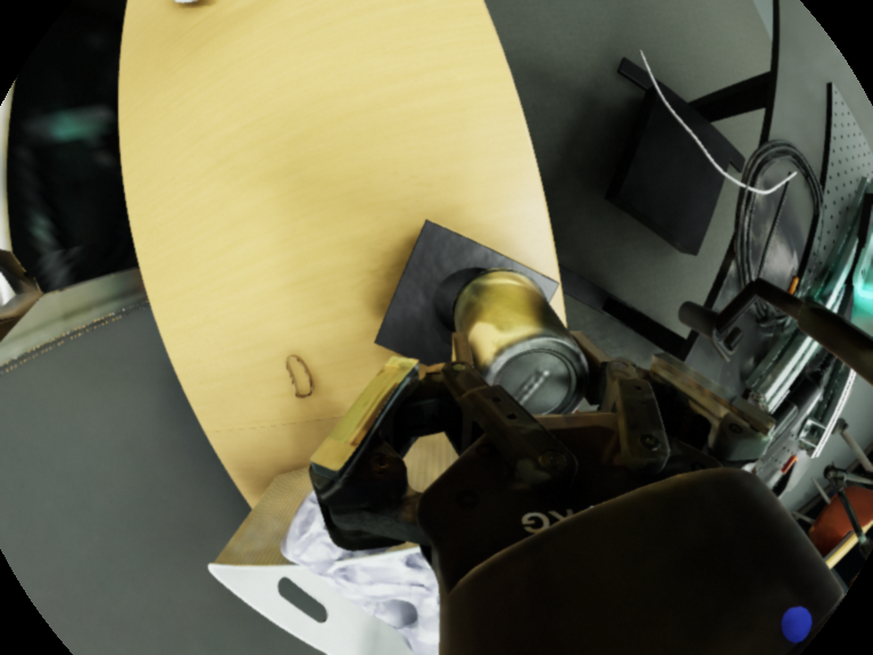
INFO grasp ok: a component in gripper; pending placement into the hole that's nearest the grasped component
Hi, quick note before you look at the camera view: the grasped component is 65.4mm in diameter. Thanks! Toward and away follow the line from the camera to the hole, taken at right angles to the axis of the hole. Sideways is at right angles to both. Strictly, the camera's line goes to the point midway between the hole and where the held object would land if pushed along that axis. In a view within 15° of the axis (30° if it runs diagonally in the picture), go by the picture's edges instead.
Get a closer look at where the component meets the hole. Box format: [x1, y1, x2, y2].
[380, 200, 600, 420]
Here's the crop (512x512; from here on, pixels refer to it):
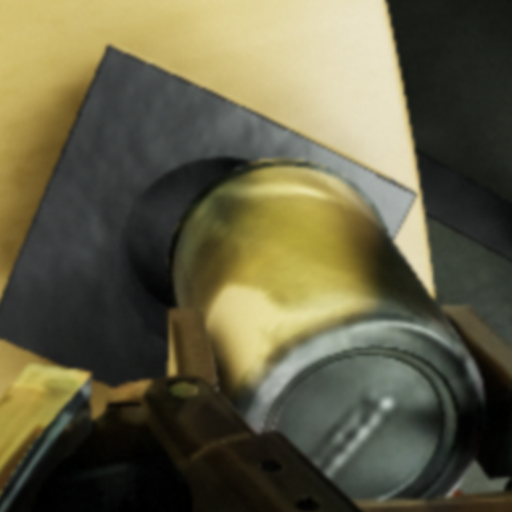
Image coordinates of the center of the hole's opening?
(224, 261)
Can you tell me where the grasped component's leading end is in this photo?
(282, 270)
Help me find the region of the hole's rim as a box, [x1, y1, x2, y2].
[118, 157, 328, 358]
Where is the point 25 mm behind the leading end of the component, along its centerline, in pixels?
(297, 302)
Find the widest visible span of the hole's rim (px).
210
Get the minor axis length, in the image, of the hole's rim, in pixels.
200
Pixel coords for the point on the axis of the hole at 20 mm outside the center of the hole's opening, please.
(228, 279)
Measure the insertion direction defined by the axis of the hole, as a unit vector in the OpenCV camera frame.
[0.05, -0.30, 0.95]
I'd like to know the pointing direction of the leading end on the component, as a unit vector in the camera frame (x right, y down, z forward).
[0.02, -0.35, 0.94]
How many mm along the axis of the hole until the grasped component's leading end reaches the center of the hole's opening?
Unclear from this far: about 9 to 34 mm. A closer look would help.
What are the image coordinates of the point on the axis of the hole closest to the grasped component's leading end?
(229, 282)
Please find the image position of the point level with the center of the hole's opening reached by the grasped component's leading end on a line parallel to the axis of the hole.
(272, 250)
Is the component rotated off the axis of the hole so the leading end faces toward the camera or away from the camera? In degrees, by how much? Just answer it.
3.4 degrees toward
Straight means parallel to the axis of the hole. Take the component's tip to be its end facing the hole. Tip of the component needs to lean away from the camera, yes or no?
Yes
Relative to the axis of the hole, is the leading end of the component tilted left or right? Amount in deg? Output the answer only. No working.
0.5 degrees left
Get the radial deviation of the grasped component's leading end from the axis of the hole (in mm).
15.3
